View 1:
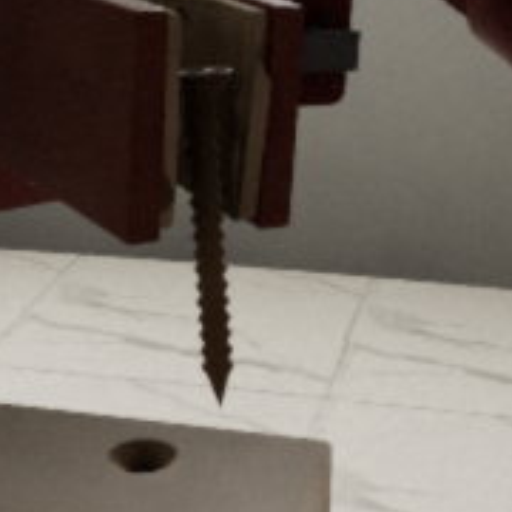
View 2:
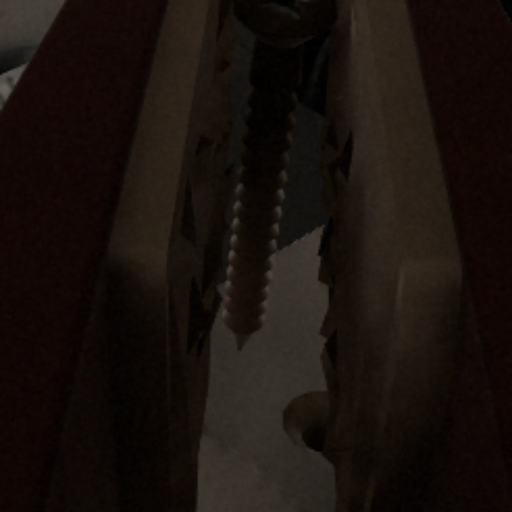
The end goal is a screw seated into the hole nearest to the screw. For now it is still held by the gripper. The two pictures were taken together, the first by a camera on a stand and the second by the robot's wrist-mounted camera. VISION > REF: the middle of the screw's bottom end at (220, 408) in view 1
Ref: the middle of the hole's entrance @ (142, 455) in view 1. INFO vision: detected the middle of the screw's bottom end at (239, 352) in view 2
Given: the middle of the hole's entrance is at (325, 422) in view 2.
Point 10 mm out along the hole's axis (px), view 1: (139, 373)
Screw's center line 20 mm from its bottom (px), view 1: (208, 228)
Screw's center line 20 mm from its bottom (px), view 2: (260, 186)
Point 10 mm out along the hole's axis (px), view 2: (342, 344)
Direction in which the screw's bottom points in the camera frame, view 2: [-0.10, 0.84, 0.53]
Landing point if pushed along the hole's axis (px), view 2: (234, 390)
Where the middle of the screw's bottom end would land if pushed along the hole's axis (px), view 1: (221, 449)
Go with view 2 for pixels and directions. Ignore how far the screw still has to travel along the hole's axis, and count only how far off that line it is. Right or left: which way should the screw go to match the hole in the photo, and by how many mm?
Right, 8.5 mm
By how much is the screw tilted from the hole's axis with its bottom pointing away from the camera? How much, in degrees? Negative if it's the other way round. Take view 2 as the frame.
+7
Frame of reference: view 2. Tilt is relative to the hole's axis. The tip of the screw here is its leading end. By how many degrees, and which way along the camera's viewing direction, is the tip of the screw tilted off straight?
7° away from the camera
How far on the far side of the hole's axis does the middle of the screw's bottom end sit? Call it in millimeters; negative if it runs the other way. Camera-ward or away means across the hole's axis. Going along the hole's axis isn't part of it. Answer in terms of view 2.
+2.0
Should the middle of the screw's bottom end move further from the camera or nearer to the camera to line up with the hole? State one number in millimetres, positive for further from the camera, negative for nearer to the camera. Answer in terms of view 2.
-2.0
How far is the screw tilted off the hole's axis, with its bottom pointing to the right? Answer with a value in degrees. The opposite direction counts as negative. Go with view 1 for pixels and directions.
+3
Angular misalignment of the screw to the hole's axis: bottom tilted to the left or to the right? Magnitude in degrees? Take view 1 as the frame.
3 degrees right
